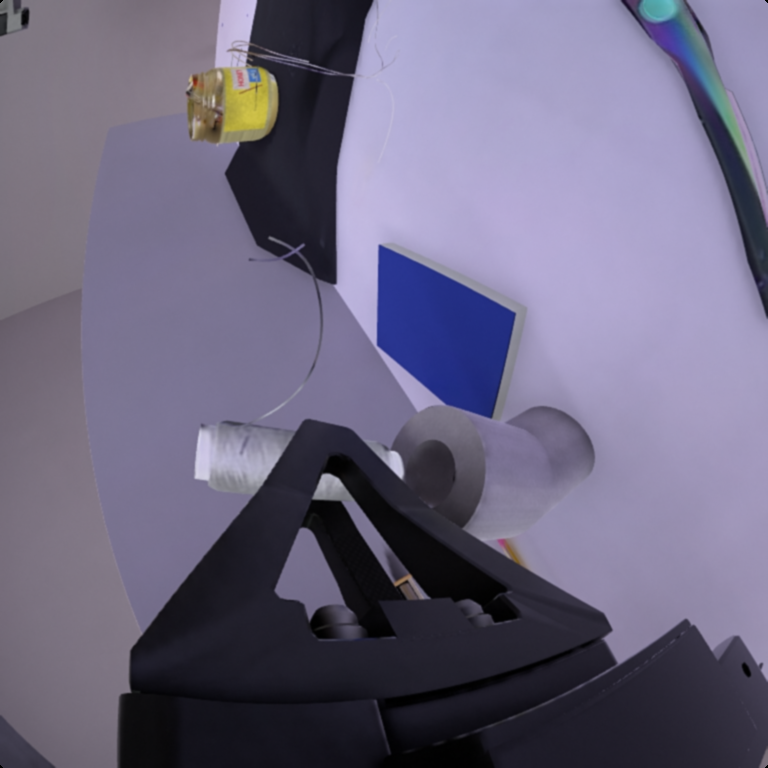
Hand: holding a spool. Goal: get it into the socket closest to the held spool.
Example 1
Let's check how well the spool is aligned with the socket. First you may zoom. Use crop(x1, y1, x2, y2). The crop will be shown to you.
crop(130, 260, 570, 700)
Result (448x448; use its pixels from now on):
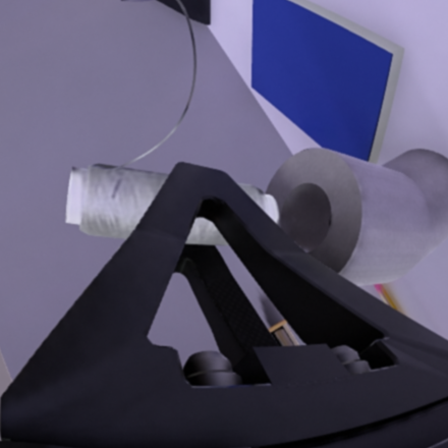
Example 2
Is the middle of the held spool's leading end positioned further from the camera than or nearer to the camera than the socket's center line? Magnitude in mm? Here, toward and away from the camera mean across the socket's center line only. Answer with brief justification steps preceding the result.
Leading end at [266, 217], socket at [304, 217]
Gap along the axis ≈ 3.0 mm
Pushed straight in, it lands at [273, 218]
Its miss has a component of 30.2 px further from the camera
Scale that way ≈ 2.29 px/mm
Offset = 30.2 / 2.29 = 13.2 mm
So: 13.2 mm further
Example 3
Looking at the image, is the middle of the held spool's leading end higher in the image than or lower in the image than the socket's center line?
Lower
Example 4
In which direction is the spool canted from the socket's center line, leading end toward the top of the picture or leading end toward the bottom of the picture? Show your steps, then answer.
Leading end at [266, 217]
50 mm back along its center line: [98, 199]
If it were straight, that would be at [104, 190]
The difference has a component of 11.0 px toward the bottom of the picture
At about 4.03 px/mm, that's 11.0 / 4.03 = 2.7 mm
Its rear end leans asin(2.7 / 50) = 3° that way, so its leading end points toward the top of the picture
So: Up
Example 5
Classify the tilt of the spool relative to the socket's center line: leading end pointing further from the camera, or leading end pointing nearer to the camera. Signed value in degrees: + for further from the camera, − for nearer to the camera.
-8
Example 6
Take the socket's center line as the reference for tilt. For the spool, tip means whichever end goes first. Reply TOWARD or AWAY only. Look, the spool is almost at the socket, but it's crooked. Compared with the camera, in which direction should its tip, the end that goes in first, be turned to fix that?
AWAY
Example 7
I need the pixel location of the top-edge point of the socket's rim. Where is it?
[308, 182]
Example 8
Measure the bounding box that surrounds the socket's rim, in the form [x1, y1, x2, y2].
[280, 182, 331, 252]
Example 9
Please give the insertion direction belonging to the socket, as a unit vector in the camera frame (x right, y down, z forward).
[0.78, 0.25, 0.58]
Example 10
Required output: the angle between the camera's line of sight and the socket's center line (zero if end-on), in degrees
45
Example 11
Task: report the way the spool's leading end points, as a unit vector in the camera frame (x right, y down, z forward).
[0.86, 0.18, 0.48]
